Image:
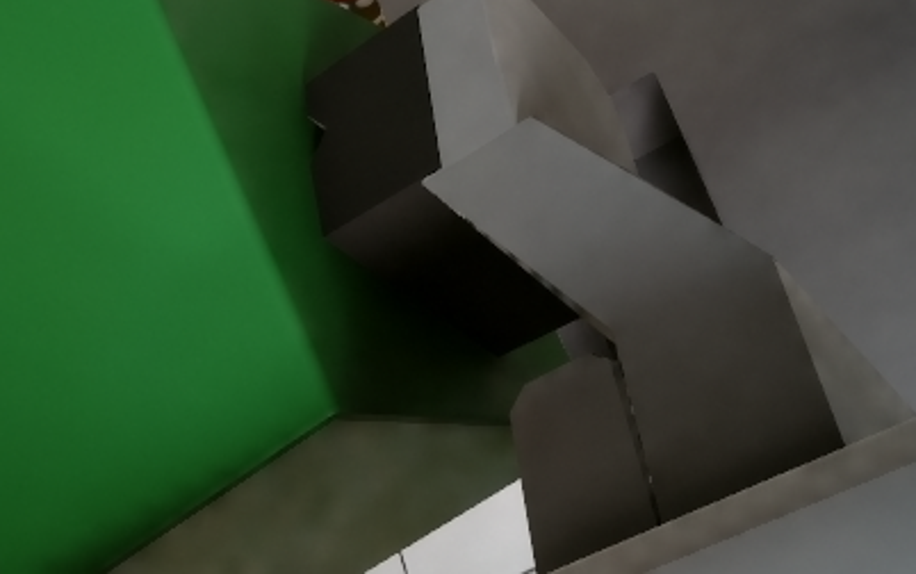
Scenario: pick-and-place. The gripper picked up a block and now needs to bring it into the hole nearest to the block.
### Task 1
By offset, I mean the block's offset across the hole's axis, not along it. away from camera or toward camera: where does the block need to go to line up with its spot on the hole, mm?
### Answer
away from camera, 8.3 mm
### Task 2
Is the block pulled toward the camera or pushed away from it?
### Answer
pulled
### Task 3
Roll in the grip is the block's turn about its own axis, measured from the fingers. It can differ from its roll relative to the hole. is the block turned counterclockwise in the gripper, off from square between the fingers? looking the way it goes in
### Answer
yes
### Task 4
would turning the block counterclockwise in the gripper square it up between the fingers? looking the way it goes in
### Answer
no
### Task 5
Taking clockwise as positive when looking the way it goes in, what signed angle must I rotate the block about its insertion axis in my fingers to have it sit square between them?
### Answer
5.7°
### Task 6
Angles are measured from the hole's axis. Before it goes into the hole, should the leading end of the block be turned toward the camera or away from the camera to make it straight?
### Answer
toward
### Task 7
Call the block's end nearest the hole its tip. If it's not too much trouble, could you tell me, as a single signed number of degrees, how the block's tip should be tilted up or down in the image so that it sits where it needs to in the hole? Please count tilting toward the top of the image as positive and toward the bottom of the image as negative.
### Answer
-2.0°
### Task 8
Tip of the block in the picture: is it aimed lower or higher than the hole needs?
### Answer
higher
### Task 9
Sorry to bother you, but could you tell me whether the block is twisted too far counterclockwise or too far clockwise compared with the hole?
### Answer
Counterclockwise
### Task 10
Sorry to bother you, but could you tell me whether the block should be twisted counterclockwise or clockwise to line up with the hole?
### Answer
Clockwise
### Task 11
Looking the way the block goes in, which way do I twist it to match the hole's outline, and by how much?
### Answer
Clockwise, 6.9°
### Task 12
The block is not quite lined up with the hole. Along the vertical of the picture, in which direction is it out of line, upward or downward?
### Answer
Downward
